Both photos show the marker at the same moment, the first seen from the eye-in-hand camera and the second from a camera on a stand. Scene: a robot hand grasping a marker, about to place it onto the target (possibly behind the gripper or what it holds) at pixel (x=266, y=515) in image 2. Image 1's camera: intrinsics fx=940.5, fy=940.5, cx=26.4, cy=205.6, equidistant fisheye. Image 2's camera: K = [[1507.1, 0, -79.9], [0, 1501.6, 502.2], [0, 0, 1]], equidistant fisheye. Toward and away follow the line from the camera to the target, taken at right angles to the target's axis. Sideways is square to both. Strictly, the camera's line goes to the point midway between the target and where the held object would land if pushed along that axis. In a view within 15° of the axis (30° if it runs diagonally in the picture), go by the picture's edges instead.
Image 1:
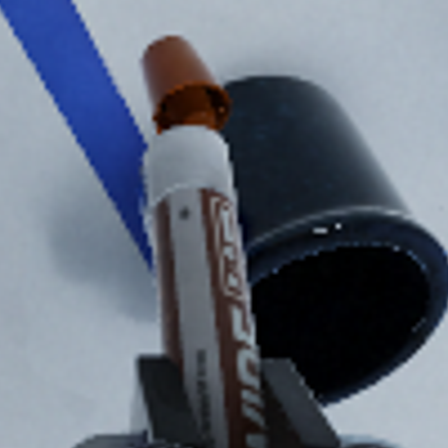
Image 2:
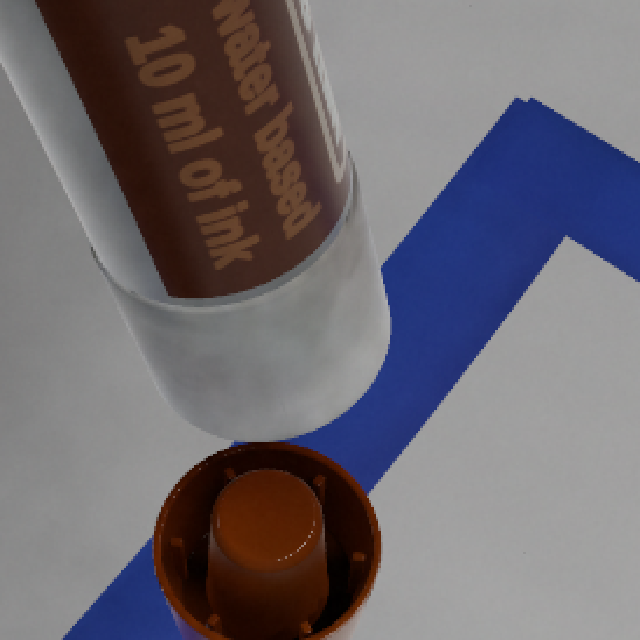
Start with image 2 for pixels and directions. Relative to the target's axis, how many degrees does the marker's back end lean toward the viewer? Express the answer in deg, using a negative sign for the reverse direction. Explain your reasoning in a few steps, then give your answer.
If it were straight, the marker would be seen about 31° from end-on
It's seen about 36° from end-on
Its back end leans 36 - 31 = 5° away from the viewer, so its leading end points toward the viewer
Answer: -5
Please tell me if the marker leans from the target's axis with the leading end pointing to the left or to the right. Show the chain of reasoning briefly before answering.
Leading end at (269, 337)
30 mm back along its center line: (162, 45)
If it were straight, that would be at (260, 64)
The difference has a component of 98.0 px to the left
At about 17.78 px/mm, that's 98.0 / 17.78 = 5.5 mm
Its back end leans asin(5.5 / 30) = 11° that way, so its leading end points to the right
Answer: Right
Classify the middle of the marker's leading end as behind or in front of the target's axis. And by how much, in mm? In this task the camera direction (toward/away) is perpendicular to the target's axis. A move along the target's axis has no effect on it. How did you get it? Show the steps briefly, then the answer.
Image 2: leading end at (269, 337), target at (266, 515)
Image 1: leading end at (185, 154), target at (199, 129)
Let g be the gap along the axis, d the offset away from image 2's camera, and s the offset to the right in image 2
s ≈ 0.4 mm
In image 2 it looks 12.8 mm out along the axis: 0.4 g + 0.91 d = 12.8
In image 1 it looks 3.8 mm out along the axis: 0.66 g - 0.59 d - 0.46 s = 3.8
Solving: g = 13.4 mm, d = 8.2 mm
Answer: 8.2 mm behind
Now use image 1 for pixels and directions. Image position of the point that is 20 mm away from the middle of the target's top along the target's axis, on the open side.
(223, 186)
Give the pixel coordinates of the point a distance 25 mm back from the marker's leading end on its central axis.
(197, 247)
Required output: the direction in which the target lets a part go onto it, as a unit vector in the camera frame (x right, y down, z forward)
[-0.13, -0.67, 0.73]
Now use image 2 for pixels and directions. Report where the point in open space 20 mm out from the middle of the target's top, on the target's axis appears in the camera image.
(265, 392)
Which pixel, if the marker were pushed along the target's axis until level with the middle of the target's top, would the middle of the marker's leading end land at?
(270, 422)
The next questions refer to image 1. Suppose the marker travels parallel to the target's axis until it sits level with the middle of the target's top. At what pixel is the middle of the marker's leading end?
(170, 117)
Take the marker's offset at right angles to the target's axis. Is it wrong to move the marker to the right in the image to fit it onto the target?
No
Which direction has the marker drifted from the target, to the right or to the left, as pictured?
It has drifted to the left.
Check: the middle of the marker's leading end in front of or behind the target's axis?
In front
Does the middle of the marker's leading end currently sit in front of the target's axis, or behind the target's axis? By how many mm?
6.6 mm in front
